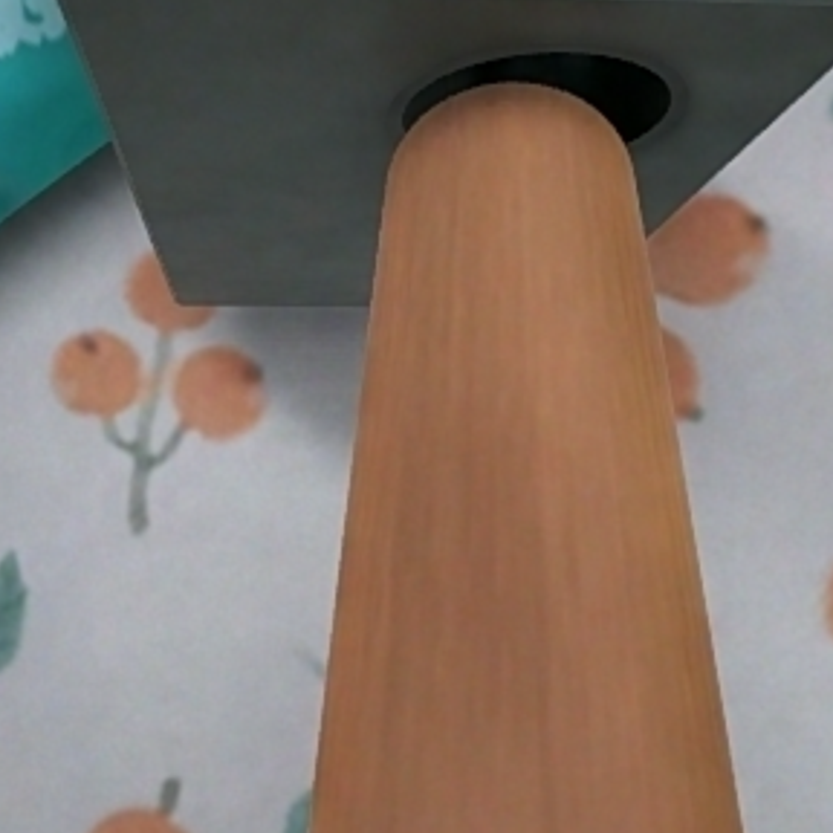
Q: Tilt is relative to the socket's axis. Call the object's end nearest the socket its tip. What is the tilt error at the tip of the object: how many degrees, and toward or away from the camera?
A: 37° away from the camera
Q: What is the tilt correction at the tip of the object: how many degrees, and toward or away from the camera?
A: 37° toward the camera
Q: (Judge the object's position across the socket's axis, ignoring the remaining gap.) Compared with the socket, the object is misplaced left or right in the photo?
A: Left
